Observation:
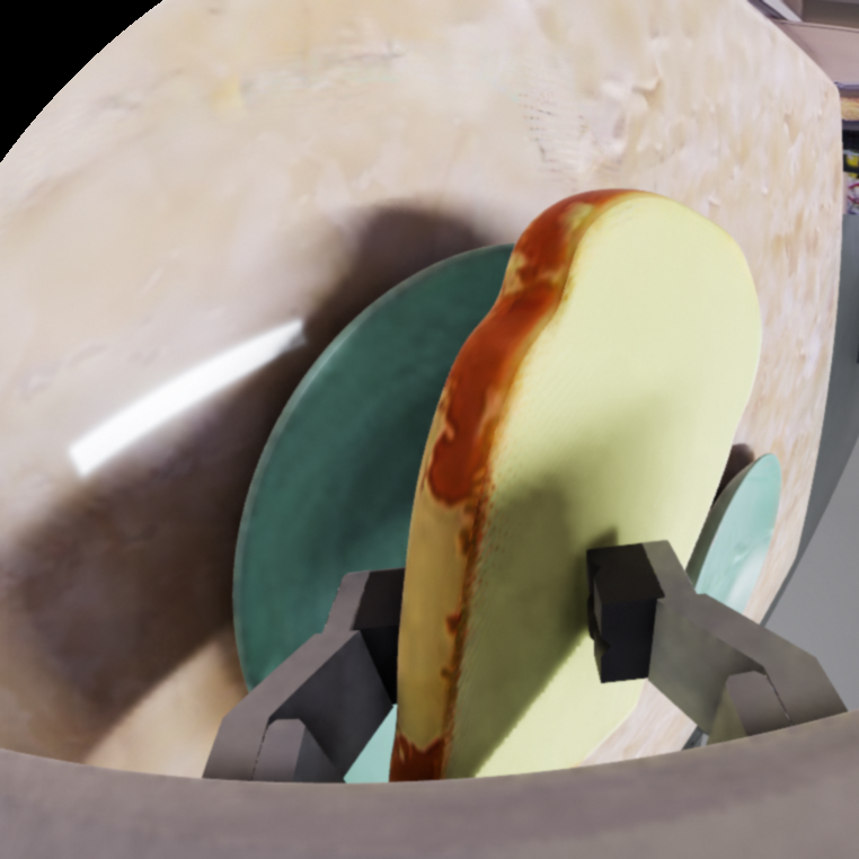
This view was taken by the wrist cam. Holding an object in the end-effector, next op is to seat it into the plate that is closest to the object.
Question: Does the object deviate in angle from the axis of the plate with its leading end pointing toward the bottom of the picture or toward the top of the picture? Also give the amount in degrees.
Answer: 1 deg down

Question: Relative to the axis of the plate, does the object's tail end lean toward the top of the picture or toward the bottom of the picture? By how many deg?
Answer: 1 deg up

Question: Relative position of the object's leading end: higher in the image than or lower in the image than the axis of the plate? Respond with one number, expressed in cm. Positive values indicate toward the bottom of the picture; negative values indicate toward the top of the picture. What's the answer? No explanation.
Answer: -1.06

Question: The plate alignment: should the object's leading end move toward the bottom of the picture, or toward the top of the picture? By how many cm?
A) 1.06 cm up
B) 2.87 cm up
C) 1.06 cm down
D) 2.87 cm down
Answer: C

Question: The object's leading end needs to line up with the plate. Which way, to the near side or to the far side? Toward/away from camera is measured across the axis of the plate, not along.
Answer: Far side

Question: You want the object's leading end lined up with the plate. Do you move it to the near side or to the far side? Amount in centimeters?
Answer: 2.47 cm to the far side

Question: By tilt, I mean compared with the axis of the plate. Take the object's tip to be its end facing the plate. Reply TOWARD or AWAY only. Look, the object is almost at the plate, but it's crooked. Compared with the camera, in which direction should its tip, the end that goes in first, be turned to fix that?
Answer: AWAY

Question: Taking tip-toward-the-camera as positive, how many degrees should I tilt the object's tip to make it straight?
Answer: -4 degrees

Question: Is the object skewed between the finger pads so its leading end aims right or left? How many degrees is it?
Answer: 47 deg left

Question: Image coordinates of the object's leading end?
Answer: (589, 539)

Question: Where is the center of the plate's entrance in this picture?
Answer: (540, 563)

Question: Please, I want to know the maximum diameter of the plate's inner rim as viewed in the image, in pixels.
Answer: 583

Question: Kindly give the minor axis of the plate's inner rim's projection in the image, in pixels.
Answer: 391

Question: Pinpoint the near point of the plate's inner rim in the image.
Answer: (272, 462)

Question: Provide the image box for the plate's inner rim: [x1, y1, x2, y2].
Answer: [250, 253, 679, 803]

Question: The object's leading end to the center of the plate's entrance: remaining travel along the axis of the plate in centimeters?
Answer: 2.65 cm

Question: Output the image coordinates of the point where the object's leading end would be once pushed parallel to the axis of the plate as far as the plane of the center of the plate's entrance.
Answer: (506, 505)
